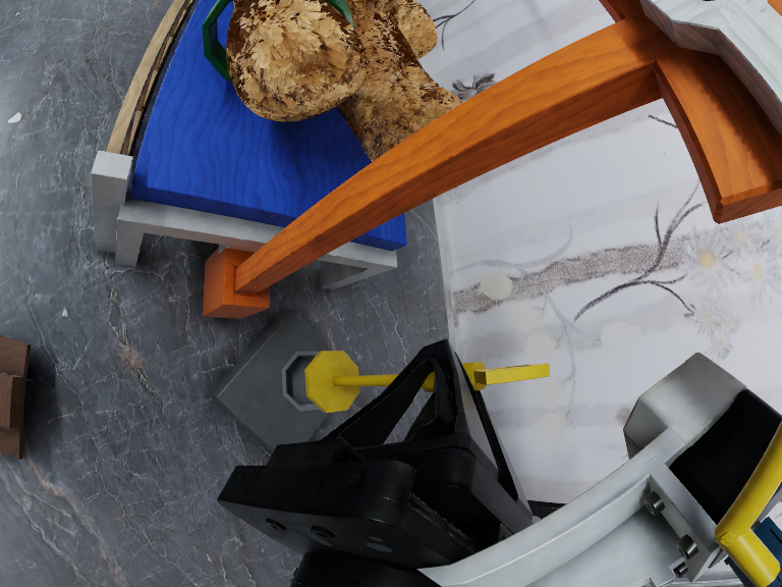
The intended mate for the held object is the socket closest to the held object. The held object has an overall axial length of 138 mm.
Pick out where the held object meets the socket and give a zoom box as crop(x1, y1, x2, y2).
crop(170, 170, 580, 580)
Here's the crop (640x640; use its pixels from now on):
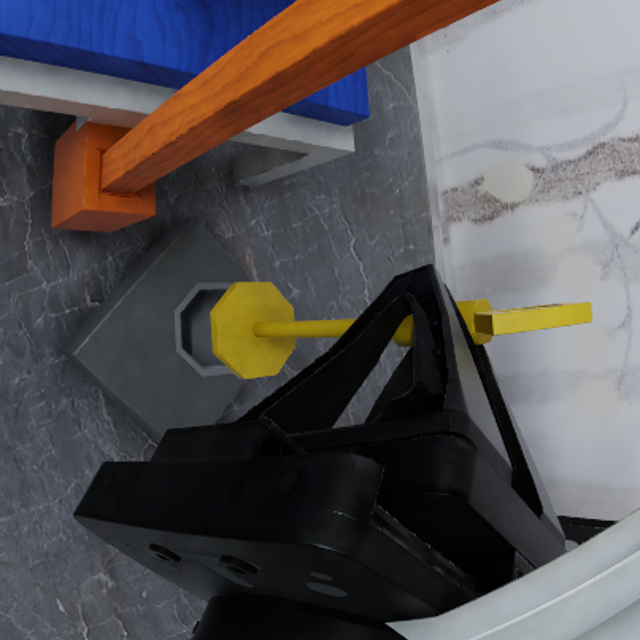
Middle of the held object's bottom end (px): (251, 329)
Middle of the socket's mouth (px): (216, 328)
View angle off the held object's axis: 35.0°
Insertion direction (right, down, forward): [-0.69, 0.19, 0.70]
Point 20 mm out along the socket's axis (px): (238, 329)
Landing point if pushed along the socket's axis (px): (192, 328)
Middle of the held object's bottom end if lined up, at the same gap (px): (278, 329)
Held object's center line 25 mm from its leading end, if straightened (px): (289, 330)
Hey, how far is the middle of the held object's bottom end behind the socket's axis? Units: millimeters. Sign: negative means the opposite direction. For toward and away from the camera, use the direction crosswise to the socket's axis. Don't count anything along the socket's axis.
-13.6
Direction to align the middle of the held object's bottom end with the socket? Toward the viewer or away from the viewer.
Away
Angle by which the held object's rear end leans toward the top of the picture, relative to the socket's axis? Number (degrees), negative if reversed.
0.5
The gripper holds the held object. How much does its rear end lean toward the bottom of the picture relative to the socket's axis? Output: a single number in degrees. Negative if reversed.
-0.5
